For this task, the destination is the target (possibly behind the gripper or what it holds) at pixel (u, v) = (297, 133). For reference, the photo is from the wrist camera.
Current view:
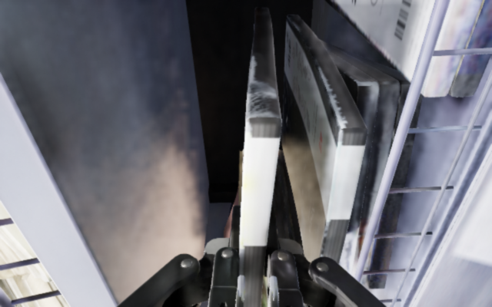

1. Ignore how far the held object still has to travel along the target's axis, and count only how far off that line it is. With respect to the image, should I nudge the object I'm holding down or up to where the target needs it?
up
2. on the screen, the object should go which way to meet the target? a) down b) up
b
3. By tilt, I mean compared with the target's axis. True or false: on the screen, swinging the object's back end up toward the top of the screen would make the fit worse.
True
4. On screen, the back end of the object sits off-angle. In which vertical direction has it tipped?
Up
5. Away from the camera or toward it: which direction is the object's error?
Toward the camera.
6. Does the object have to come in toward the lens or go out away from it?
out
